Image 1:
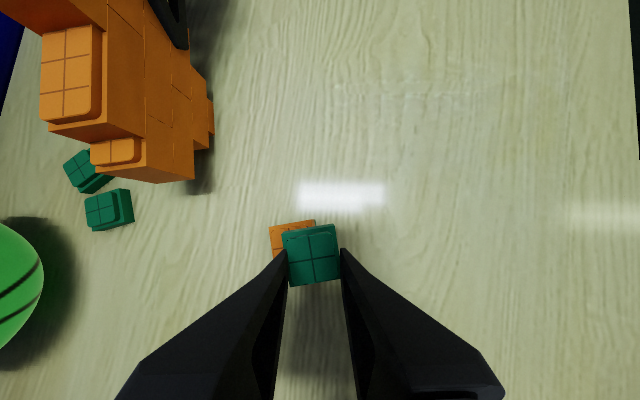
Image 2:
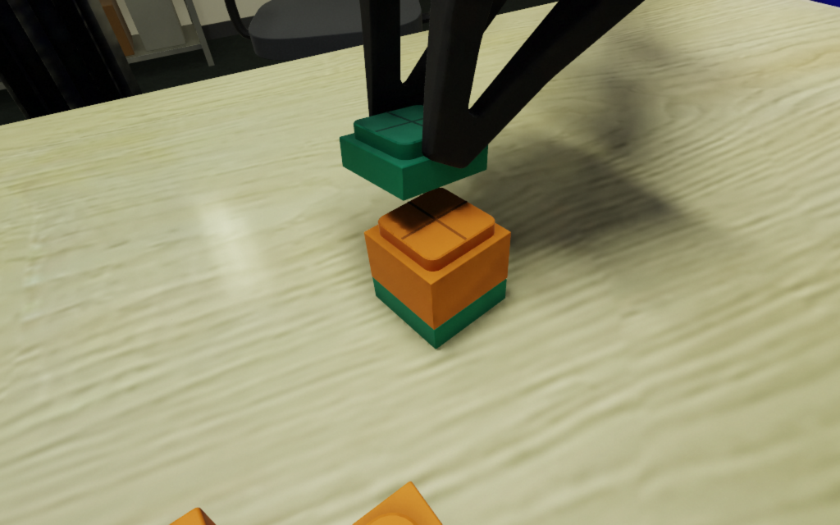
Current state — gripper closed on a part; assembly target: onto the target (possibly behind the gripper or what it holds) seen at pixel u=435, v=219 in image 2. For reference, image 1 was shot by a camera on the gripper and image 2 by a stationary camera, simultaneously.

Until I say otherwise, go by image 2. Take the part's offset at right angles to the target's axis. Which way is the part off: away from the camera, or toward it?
away
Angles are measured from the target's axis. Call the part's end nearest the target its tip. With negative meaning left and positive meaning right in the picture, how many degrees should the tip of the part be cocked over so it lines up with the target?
3°
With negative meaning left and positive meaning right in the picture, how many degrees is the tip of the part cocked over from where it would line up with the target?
-3°
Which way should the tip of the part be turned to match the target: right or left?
Right
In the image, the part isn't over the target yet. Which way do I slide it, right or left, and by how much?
Right, 6 mm
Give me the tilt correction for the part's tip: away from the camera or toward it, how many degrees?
Away from the camera, 8°
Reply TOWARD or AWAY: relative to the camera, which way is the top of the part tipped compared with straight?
AWAY
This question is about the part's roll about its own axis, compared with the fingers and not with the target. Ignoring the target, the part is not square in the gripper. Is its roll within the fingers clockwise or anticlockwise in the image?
Anticlockwise
